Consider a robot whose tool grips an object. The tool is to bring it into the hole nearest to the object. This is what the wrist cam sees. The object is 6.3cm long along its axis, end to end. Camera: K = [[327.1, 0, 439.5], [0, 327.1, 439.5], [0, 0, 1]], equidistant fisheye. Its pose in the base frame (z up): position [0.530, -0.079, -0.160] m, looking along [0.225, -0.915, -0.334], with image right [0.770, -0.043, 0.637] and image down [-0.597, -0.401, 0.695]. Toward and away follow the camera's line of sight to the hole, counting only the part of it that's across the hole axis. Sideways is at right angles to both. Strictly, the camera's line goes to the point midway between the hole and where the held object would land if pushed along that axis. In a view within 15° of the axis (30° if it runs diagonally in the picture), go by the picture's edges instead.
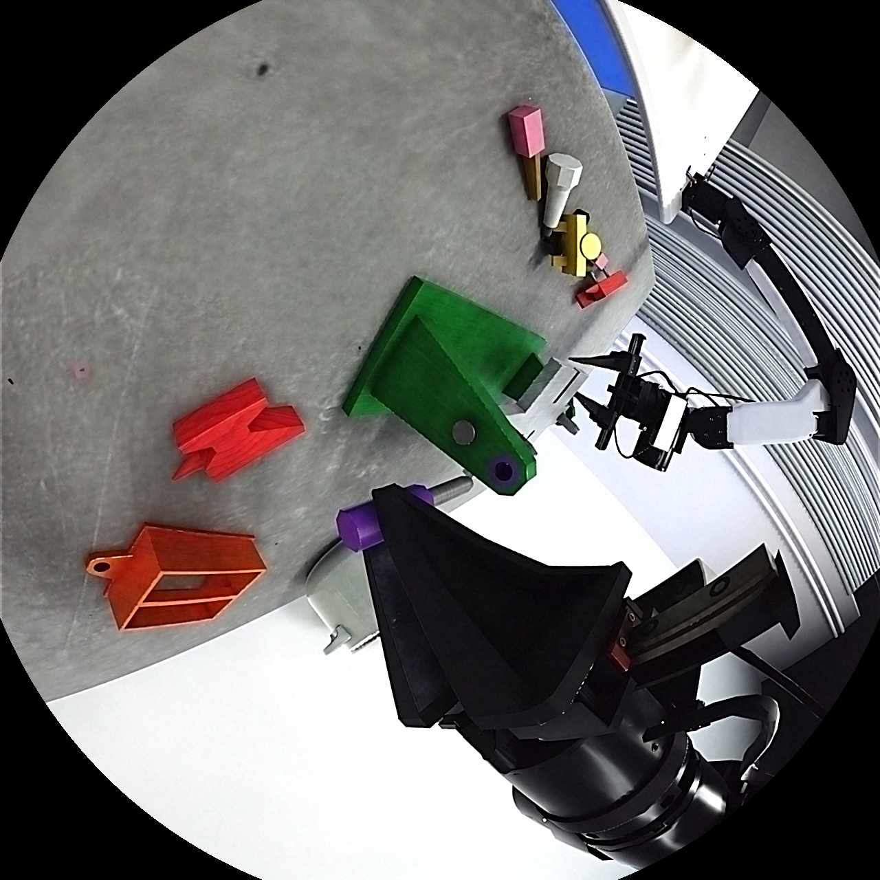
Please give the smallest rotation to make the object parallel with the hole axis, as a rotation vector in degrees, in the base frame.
[3, 3, -7]
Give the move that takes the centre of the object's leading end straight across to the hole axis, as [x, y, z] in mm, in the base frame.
[0.5, 0.5, 3.1]
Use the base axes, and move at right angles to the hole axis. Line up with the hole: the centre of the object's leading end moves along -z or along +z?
+z
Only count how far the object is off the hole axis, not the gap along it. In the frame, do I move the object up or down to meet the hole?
down
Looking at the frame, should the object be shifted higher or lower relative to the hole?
Lower
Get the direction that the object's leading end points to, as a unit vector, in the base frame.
[0.79, -0.61, 0.08]
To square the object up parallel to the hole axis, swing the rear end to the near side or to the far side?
near side
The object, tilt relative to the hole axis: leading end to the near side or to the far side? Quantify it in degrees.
8° to the near side
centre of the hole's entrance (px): (503, 471)
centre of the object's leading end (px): (468, 482)
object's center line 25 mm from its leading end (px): (429, 498)
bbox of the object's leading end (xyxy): [463, 475, 474, 489]
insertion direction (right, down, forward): [0.58, -0.13, 0.80]
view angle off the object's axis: 42°
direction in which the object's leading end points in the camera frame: [0.68, -0.17, 0.71]
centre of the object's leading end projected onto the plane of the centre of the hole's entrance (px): (498, 468)
